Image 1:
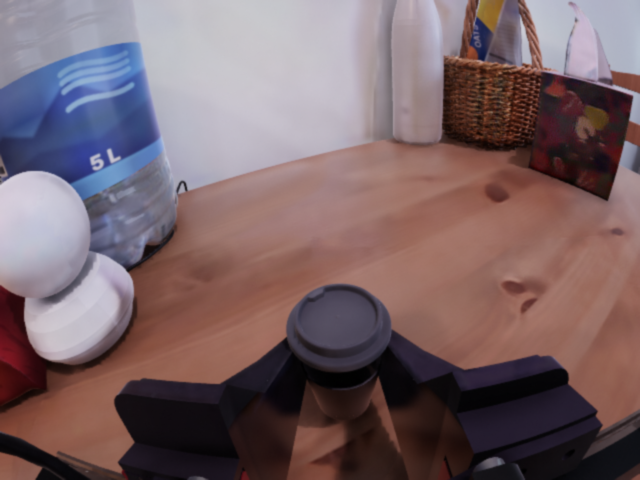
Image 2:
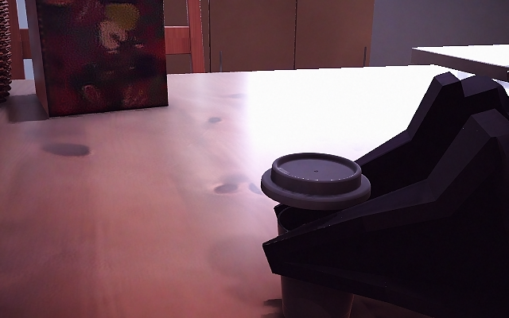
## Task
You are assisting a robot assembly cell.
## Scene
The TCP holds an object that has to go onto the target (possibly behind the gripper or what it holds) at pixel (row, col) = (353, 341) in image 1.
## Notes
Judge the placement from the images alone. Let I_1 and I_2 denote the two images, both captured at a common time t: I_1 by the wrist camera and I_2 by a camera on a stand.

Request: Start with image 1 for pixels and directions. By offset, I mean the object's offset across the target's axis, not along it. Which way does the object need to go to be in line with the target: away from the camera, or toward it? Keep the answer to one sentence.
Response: It needs to go toward the camera.
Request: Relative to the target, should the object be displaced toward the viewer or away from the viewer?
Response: Toward the viewer
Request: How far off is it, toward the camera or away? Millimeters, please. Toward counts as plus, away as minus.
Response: -3.1 mm
